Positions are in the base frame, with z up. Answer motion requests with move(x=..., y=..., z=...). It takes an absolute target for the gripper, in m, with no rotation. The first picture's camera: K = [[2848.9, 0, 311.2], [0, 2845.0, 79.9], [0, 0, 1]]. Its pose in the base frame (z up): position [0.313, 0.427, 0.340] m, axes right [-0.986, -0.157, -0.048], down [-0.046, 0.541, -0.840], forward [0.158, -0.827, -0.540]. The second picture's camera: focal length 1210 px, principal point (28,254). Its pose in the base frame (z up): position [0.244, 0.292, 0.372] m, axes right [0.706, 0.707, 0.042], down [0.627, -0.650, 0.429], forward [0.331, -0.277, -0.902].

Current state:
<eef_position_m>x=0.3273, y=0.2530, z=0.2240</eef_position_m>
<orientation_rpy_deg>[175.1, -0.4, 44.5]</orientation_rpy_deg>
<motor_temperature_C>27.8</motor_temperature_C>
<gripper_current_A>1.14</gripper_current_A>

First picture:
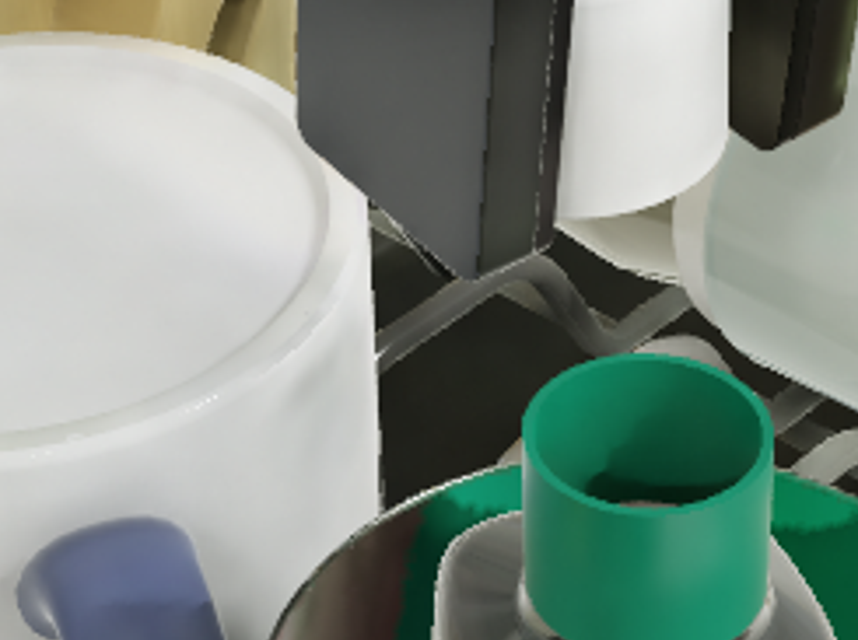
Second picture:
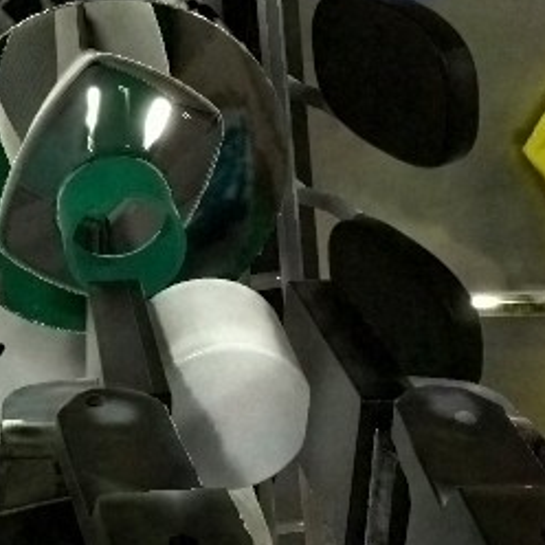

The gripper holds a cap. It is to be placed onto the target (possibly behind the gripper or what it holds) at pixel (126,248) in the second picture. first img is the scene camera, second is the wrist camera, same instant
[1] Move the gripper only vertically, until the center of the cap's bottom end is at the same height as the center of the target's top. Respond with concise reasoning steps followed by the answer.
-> Now at x=0.3273, y=0.2530, z=0.2240
Move by x=0.0000, y=0.0000, z=-0.0316
x: 0.3273 + 0.0000 = 0.3273
y: 0.2530 + 0.0000 = 0.2530
z: 0.2240 - 0.0316 = 0.1924
Final answer: move(x=0.3273, y=0.2530, z=0.1924)
